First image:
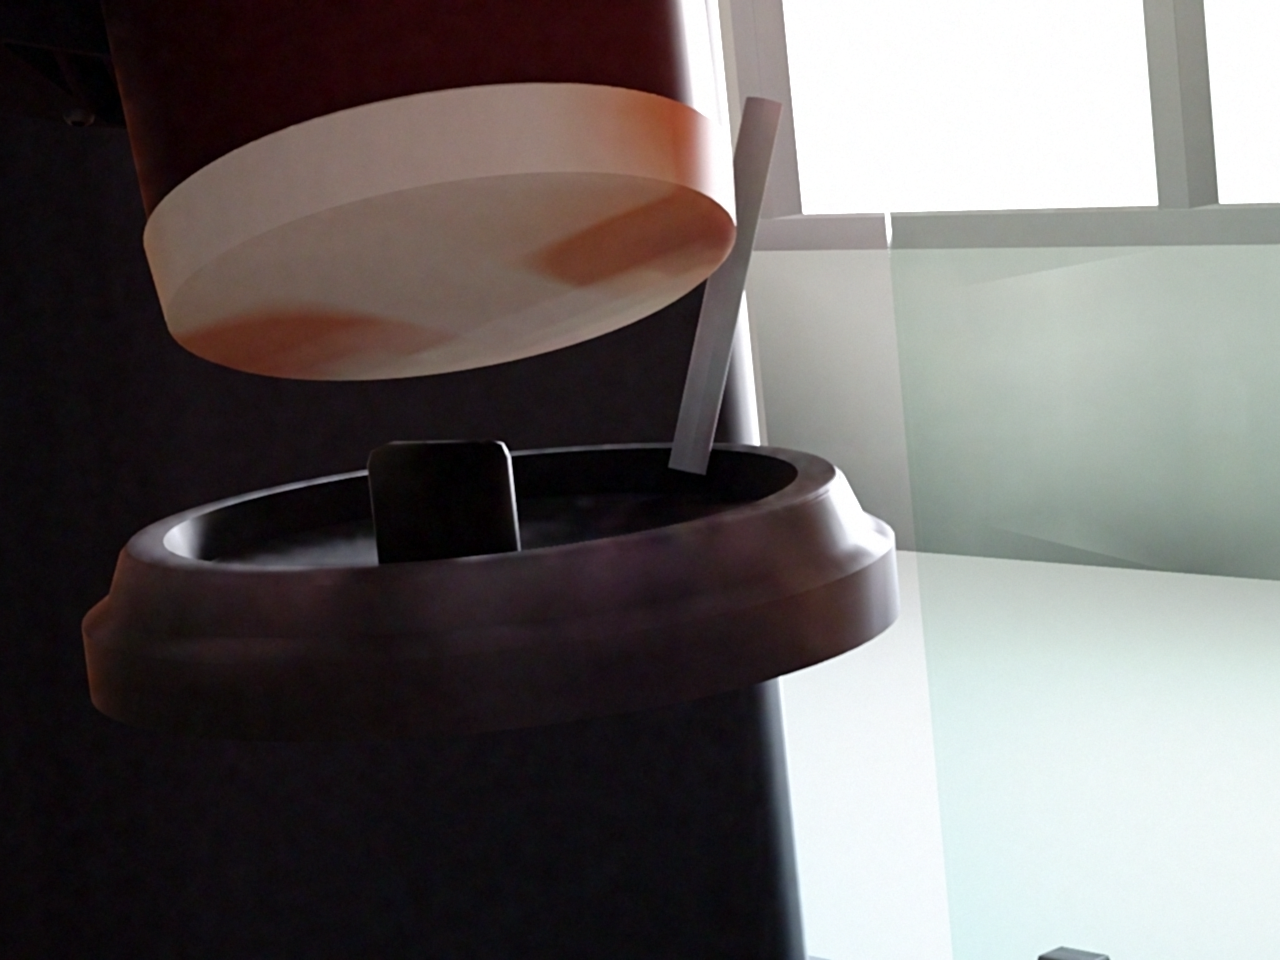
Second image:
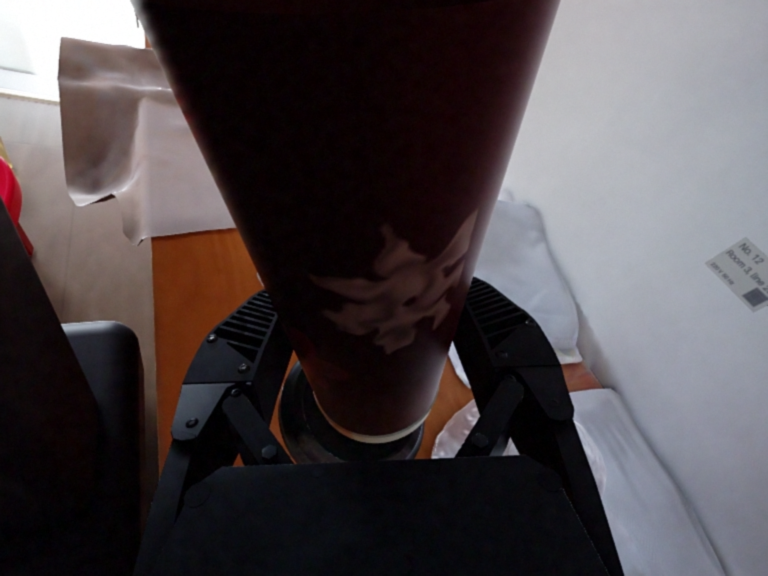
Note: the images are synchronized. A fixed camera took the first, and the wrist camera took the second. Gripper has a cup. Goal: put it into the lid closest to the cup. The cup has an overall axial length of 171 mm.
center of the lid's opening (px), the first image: (481, 502)
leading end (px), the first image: (454, 288)
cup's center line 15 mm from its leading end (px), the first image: (433, 163)
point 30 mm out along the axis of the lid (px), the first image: (452, 236)
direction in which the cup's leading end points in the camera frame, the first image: [0.17, 0.95, -0.25]
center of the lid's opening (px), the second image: (361, 400)
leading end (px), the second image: (376, 384)
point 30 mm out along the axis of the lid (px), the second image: (380, 379)
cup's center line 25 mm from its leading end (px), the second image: (374, 358)
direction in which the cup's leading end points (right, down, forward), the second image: [0.02, 0.69, 0.73]
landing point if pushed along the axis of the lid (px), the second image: (361, 400)
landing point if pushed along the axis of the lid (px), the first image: (478, 502)
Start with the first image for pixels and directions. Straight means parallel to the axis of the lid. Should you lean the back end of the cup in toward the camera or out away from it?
toward
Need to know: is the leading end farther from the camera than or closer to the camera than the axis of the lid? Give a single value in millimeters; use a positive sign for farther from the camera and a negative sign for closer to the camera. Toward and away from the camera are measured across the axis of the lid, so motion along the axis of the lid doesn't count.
0.1
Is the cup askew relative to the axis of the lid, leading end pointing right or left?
right
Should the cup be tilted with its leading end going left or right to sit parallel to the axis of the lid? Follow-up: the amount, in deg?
3 deg left
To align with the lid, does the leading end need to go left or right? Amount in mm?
0.4 mm right
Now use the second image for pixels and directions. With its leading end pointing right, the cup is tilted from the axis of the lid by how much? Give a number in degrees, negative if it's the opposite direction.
23
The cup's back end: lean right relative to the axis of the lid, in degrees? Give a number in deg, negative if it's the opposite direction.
-23
